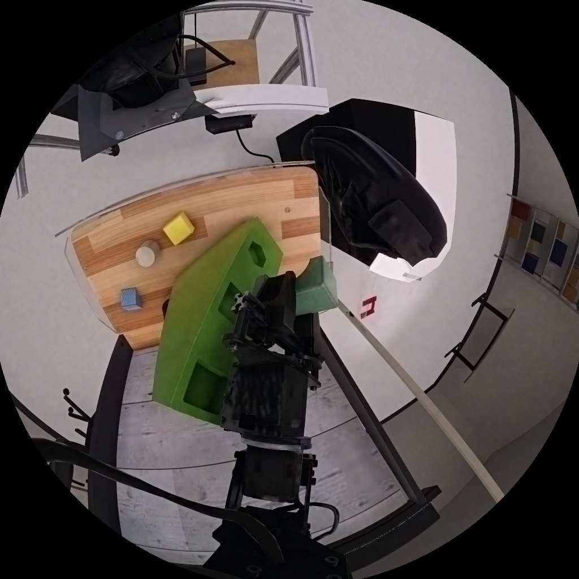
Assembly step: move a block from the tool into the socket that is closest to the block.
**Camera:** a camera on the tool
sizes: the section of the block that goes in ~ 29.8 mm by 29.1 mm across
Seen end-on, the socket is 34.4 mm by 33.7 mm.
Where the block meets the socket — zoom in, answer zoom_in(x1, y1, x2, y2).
zoom_in(210, 220, 410, 420)
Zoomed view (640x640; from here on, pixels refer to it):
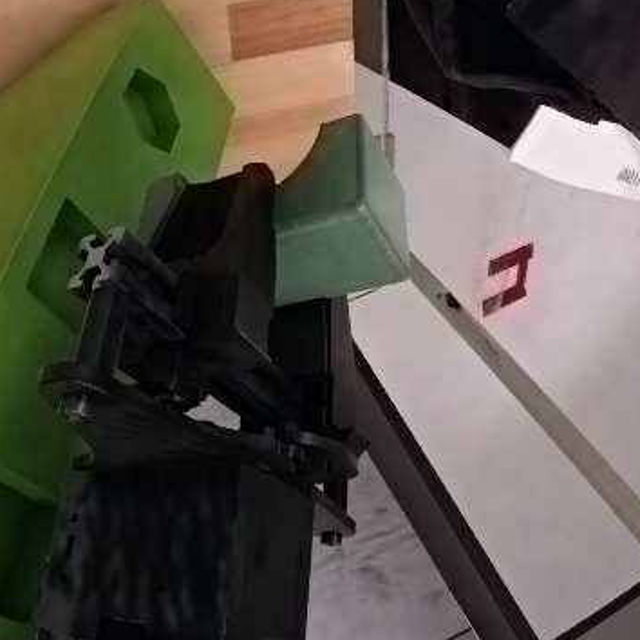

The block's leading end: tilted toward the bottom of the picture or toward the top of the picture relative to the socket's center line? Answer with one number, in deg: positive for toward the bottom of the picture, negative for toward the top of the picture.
0

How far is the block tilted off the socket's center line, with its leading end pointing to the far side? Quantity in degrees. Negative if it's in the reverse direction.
-1

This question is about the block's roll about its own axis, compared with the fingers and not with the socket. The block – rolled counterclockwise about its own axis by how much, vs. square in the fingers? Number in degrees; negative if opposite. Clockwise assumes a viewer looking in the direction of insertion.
0

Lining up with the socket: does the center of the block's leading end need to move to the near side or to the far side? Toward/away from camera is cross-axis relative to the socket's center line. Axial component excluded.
near side

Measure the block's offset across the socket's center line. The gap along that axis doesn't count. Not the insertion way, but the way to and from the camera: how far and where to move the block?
4.9 mm closer to the camera

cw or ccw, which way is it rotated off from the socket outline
ccw

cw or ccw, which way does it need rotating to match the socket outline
cw

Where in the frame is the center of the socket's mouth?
(85, 277)

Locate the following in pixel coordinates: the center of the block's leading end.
(168, 255)

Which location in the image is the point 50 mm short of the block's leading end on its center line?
(341, 207)

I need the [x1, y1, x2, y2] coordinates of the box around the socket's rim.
[24, 195, 136, 360]

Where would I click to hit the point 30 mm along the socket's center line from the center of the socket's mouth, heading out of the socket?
(169, 255)

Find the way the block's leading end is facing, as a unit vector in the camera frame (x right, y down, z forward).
[-0.87, 0.25, 0.43]

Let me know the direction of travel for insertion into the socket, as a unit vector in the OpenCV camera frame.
[-0.86, 0.24, 0.44]

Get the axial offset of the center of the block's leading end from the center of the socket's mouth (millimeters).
26.2 mm

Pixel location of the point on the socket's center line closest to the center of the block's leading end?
(157, 258)

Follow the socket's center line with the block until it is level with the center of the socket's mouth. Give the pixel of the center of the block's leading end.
(96, 274)
